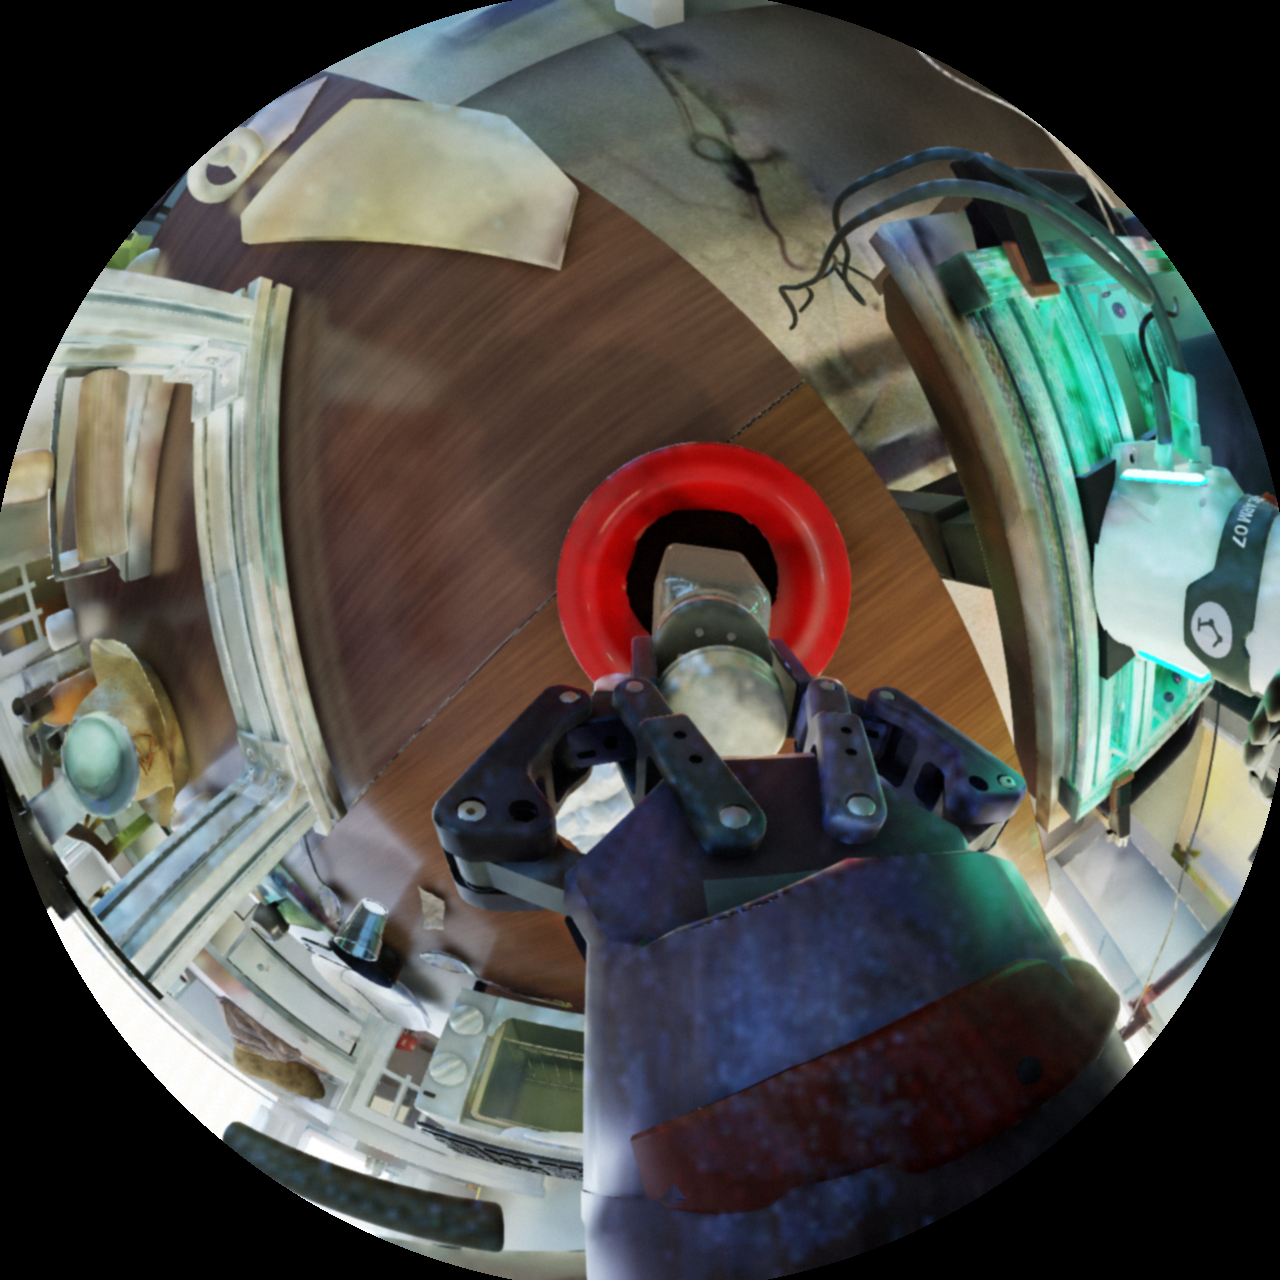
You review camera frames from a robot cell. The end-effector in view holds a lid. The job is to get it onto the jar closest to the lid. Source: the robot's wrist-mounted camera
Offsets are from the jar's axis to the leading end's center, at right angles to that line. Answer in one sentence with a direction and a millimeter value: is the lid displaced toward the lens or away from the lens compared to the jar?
It is displaced 15 mm away from the lens.

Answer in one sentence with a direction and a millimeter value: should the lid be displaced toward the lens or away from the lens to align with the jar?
It should be displaced 15 mm toward the lens.
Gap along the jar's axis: 5 mm
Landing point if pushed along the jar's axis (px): x=718, y=702
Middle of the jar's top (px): x=712, y=662
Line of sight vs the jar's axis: 21.6°
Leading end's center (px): x=719, y=708

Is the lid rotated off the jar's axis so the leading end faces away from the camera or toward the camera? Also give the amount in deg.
Toward, 6.8°

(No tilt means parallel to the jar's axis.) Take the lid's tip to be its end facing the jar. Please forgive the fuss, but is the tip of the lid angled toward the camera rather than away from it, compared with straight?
Yes

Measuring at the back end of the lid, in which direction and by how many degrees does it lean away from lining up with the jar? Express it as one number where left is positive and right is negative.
-3.8°

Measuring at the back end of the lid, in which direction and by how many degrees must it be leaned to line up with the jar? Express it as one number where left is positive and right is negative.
+3.8°
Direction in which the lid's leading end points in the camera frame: [-0.01, -0.41, 0.91]
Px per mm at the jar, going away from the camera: 2.8
